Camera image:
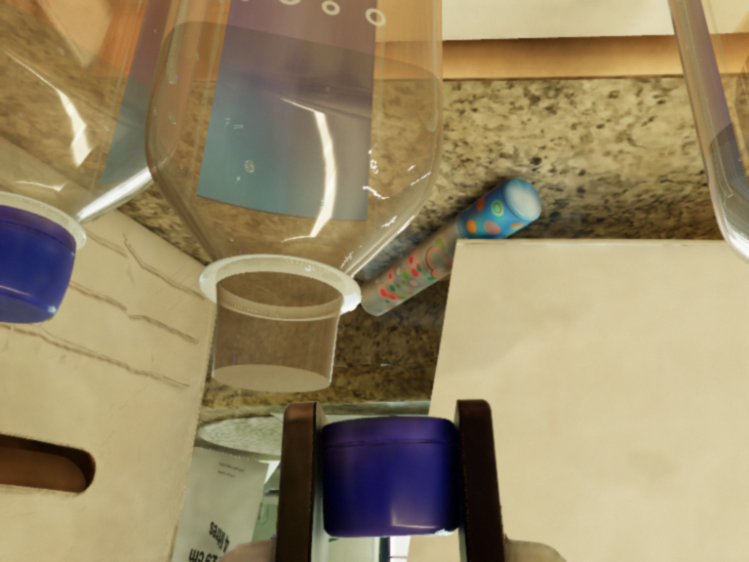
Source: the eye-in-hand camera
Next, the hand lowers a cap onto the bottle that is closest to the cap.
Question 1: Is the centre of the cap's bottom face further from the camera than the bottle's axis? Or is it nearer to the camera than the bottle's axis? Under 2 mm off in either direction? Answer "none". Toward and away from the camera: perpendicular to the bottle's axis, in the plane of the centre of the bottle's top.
further

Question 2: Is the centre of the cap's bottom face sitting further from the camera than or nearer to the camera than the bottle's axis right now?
further

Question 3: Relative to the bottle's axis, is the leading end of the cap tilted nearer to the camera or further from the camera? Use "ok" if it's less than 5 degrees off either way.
ok

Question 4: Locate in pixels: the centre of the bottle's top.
x=271, y=380

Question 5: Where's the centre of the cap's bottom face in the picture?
x=387, y=425

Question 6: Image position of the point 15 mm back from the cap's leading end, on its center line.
x=390, y=498

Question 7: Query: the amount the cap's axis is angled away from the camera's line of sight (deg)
82

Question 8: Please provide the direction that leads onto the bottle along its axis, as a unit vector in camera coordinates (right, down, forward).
[0.03, -0.92, 0.39]

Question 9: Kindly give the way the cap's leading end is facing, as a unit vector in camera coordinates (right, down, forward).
[-0.04, -0.93, 0.36]

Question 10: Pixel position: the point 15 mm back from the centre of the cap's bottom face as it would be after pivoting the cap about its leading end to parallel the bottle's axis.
x=385, y=498

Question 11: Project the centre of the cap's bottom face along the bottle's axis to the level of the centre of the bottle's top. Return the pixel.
x=387, y=402
